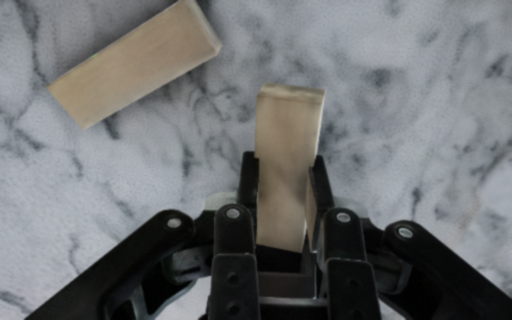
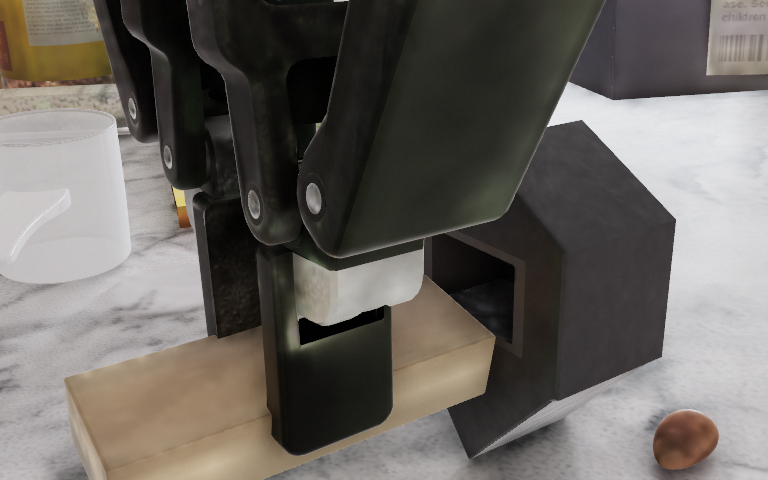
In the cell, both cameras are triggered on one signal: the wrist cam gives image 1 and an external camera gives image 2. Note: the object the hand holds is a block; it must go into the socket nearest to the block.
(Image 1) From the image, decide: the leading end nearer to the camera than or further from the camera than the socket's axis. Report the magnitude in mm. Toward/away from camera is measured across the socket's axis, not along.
further, 10.7 mm
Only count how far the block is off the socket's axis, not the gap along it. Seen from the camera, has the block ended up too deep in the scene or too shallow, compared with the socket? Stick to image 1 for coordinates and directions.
Too deep
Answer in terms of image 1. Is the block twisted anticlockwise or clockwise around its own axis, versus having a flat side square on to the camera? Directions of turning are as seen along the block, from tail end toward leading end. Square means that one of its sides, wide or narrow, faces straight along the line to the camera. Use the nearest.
clockwise
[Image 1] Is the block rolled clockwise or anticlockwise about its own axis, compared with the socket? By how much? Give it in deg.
clockwise, 12 degrees
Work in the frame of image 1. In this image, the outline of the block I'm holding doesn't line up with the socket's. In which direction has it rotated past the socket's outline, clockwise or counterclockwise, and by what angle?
Clockwise, 12°.
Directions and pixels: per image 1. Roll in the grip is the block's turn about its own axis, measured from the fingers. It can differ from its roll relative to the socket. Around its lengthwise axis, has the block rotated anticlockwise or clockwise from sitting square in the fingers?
clockwise
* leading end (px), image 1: [278, 237]
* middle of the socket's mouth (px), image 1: [275, 258]
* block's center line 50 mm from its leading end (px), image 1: [286, 148]
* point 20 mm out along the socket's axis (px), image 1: [278, 225]
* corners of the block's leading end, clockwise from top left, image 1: [258, 223], [305, 232], [301, 253], [250, 243]
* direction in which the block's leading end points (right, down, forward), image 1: [-0.03, 0.84, 0.54]
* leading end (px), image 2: [454, 332]
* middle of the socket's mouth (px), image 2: [470, 283]
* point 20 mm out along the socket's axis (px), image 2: [388, 309]
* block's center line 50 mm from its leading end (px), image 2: [230, 407]
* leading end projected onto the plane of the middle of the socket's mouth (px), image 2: [465, 328]
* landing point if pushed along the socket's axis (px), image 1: [278, 242]
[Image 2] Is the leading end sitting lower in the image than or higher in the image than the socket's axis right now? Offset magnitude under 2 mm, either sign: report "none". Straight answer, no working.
lower
